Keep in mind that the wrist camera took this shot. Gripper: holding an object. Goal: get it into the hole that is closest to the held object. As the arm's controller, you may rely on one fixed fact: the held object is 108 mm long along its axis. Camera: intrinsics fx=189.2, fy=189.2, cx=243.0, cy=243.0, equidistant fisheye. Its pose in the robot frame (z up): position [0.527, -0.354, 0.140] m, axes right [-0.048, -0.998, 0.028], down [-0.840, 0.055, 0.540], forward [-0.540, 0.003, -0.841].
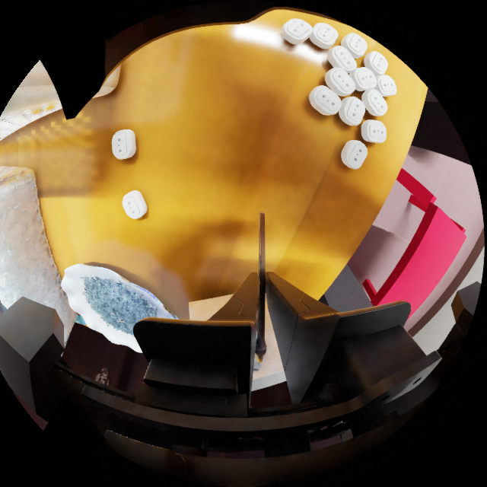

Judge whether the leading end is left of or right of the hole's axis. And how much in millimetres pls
right, 4 mm

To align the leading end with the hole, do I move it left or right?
left

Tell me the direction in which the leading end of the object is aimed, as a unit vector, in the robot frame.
[-0.93, 0.03, 0.35]

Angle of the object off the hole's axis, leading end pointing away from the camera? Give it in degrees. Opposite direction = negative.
-21

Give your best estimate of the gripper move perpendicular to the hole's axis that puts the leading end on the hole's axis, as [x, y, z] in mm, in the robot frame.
[0.0, 3.8, 2.8]

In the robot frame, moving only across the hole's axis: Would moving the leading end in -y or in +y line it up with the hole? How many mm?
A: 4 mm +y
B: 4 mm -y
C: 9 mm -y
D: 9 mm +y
A

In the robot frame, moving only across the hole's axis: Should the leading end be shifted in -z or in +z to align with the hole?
+z

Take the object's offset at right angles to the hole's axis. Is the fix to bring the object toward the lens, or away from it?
Toward the lens, 3 mm.

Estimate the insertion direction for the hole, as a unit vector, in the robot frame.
[-1.00, 0.00, 0.00]

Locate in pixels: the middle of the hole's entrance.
(255, 365)

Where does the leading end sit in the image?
(260, 360)

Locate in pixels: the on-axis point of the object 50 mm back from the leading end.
(261, 306)

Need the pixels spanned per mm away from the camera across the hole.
1.2

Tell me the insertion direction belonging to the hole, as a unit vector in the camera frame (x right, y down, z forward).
[0.05, 0.84, 0.54]

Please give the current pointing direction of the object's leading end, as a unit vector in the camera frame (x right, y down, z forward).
[0.02, 0.98, 0.21]

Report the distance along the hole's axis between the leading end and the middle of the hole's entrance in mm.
3 mm

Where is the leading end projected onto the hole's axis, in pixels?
(255, 364)

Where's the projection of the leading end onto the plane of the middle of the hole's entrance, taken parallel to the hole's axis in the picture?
(259, 361)
